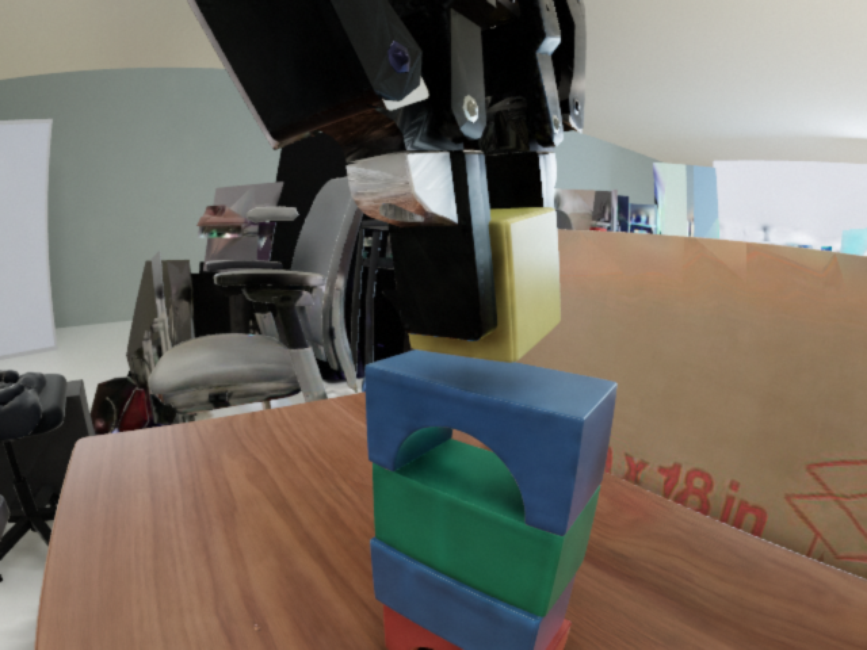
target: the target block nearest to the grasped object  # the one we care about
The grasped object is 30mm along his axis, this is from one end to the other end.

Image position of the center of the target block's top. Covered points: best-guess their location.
(488, 373)
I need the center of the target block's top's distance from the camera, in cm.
11.4 cm
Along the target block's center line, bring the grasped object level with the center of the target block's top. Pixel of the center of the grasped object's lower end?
(486, 372)
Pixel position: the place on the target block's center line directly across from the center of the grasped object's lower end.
(490, 336)
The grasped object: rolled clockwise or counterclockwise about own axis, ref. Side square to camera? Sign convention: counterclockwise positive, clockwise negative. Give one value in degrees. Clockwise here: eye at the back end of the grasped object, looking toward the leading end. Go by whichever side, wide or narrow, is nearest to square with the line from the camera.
-30
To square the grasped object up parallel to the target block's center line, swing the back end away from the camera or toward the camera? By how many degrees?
away, 8°
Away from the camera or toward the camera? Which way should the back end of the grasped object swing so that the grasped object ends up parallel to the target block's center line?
away
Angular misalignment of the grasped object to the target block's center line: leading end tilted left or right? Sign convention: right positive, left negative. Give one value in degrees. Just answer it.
+7
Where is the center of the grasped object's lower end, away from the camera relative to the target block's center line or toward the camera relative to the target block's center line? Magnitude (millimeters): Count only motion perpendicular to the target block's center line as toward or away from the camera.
away, 0.5 mm
